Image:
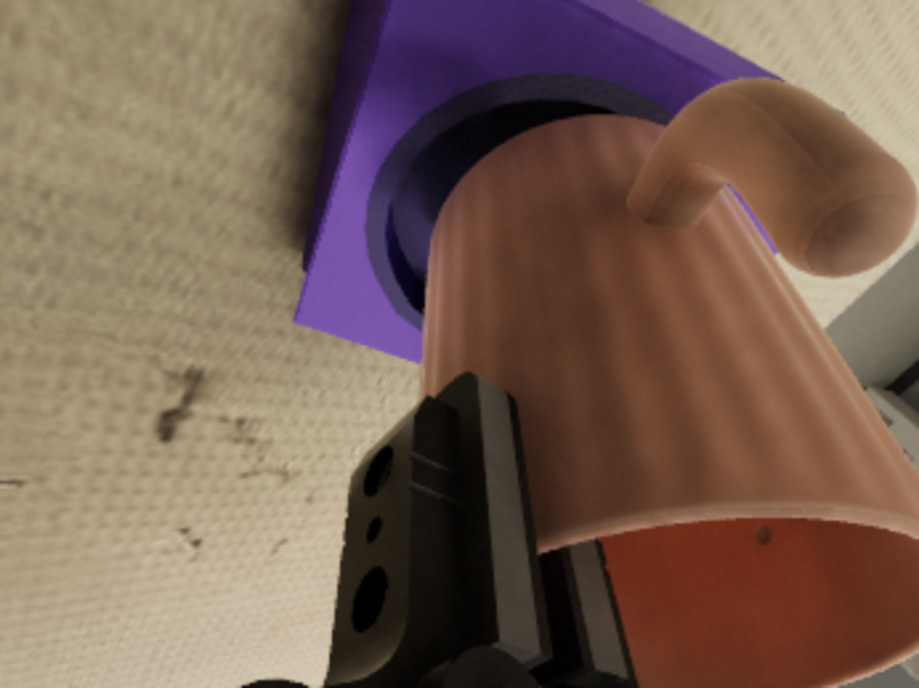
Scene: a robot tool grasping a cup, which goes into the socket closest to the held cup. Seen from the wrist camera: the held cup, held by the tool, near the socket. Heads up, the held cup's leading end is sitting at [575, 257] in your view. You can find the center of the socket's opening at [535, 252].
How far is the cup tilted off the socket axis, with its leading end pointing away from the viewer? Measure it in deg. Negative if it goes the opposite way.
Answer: +1
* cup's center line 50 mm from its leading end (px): [611, 407]
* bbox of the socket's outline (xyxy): [386, 99, 695, 354]
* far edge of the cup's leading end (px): [579, 358]
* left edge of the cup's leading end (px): [432, 277]
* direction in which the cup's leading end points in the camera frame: [-0.02, -0.74, 0.68]
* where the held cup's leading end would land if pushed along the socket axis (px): [574, 243]
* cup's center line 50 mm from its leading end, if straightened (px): [590, 412]
